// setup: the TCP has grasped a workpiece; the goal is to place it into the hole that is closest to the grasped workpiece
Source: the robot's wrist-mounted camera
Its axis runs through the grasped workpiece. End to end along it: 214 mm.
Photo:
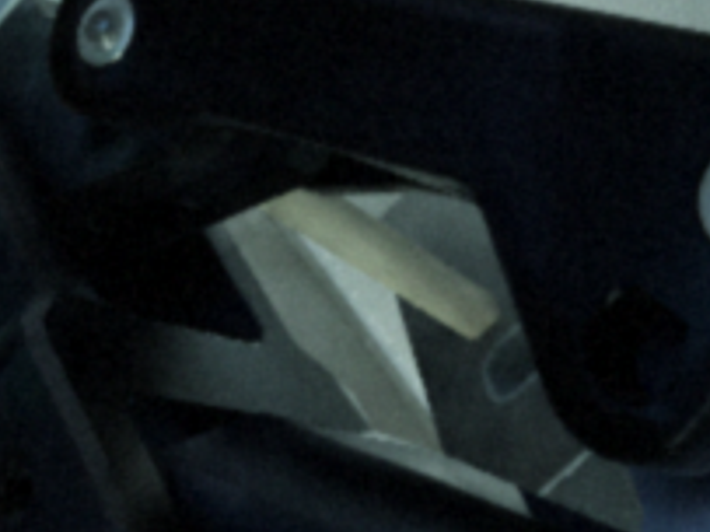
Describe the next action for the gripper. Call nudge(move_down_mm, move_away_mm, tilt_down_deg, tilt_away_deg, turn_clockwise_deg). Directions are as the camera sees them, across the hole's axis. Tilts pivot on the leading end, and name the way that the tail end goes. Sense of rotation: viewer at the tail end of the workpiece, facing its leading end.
nudge(2.3, -4.9, 3, 1, 0)
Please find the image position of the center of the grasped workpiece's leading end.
(480,317)
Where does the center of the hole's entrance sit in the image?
(515,360)
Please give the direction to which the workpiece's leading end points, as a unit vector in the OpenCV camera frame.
[0.66, 0.54, 0.52]
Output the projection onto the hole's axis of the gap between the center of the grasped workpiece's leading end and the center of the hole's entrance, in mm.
3.7 mm
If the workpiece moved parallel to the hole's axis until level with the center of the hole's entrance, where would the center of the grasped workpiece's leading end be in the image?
(501,329)
